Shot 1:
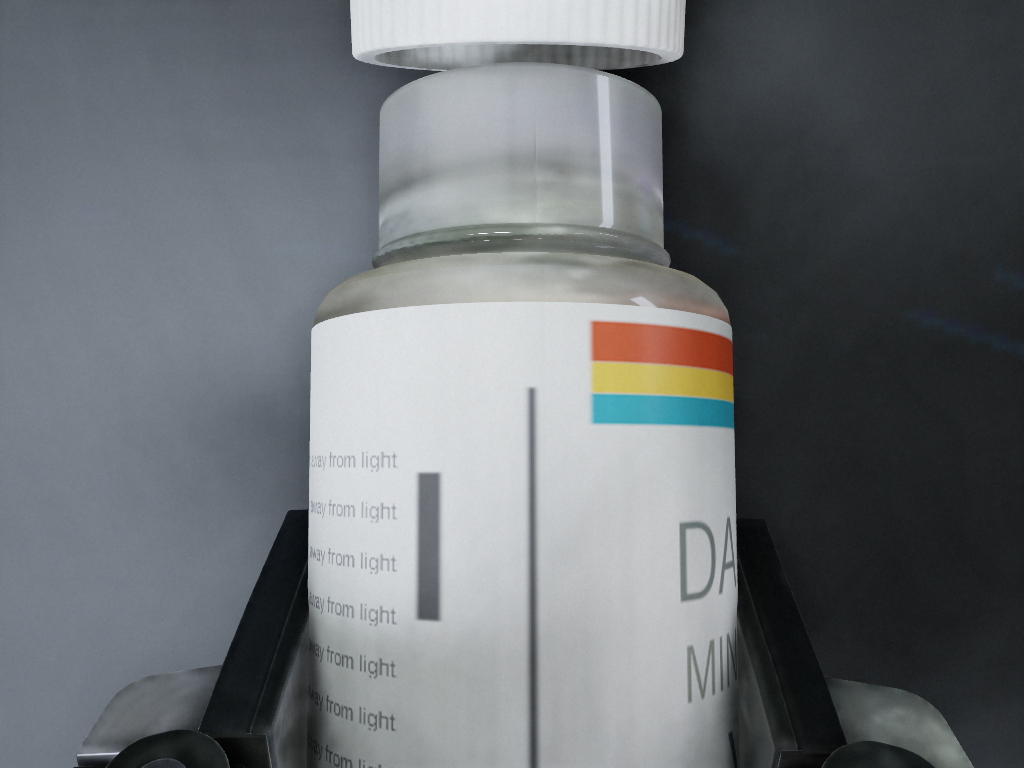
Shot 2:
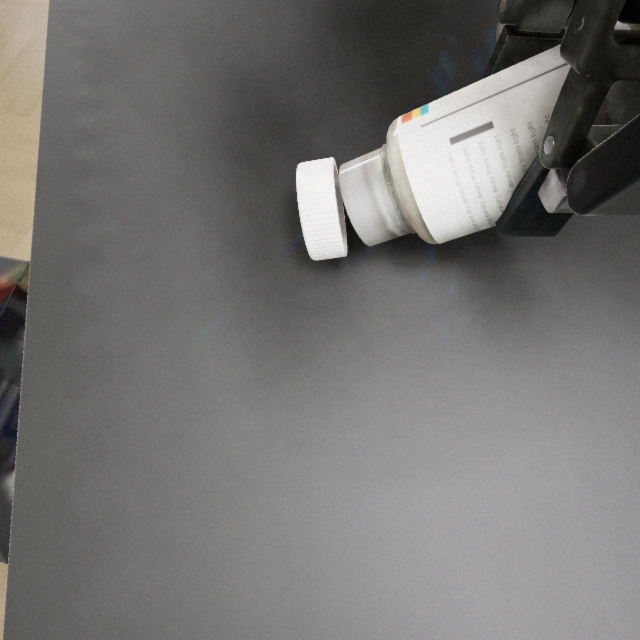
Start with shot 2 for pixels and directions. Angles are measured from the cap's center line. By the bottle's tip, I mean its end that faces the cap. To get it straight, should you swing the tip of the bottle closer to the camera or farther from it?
closer
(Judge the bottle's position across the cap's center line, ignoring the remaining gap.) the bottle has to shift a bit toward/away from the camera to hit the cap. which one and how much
toward, 0.8 mm
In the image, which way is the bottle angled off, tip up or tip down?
Tip down
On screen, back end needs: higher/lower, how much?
Lower, 12°
